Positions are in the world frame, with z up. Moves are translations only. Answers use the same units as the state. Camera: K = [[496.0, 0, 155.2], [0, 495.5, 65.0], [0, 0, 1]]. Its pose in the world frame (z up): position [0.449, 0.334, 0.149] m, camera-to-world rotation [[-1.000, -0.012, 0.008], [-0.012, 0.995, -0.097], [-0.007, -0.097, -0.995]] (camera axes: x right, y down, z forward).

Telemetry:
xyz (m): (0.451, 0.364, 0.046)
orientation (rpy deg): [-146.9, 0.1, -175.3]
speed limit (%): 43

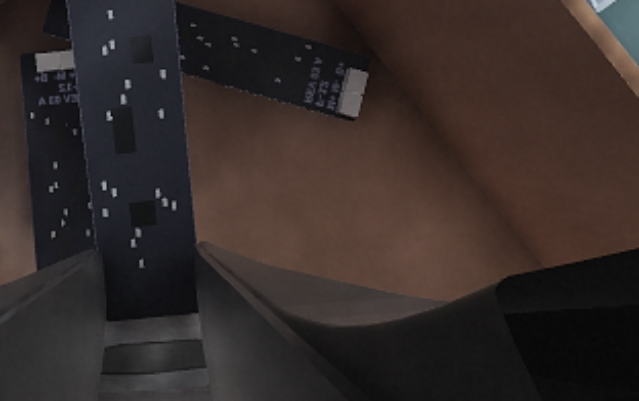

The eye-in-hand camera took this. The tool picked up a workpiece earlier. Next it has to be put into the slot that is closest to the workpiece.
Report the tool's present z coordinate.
0.046

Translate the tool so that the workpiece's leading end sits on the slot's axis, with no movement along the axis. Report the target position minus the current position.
(-0.001, 0.003, 0.008)
